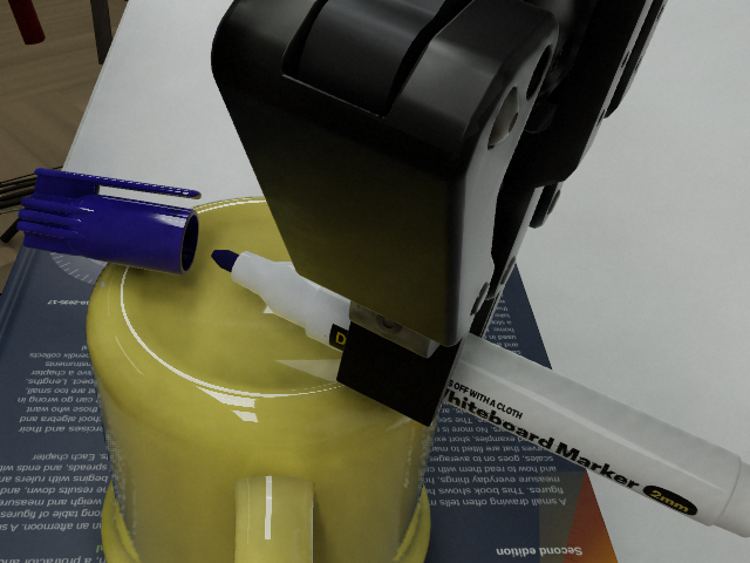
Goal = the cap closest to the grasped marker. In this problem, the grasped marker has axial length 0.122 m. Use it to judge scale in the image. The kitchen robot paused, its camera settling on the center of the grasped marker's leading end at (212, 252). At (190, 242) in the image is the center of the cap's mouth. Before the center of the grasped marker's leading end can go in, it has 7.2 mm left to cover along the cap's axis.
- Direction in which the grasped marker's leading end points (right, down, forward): [-0.88, -0.40, 0.26]
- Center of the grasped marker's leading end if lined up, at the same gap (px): (220, 248)
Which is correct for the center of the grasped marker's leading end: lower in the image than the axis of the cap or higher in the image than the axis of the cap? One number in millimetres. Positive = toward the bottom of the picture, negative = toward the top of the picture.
1
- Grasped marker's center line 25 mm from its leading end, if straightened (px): (322, 272)
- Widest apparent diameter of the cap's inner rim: 57 px
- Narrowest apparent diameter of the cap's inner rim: 14 px
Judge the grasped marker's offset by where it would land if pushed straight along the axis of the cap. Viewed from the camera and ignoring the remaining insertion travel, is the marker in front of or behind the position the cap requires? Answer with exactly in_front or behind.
in_front
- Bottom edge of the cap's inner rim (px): (185, 271)
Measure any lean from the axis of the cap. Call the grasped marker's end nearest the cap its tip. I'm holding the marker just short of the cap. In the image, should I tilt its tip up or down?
Down
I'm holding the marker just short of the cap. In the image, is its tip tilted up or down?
Up
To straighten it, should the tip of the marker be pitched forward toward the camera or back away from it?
The tip should be pitched forward toward the camera.
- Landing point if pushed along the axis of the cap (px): (180, 247)
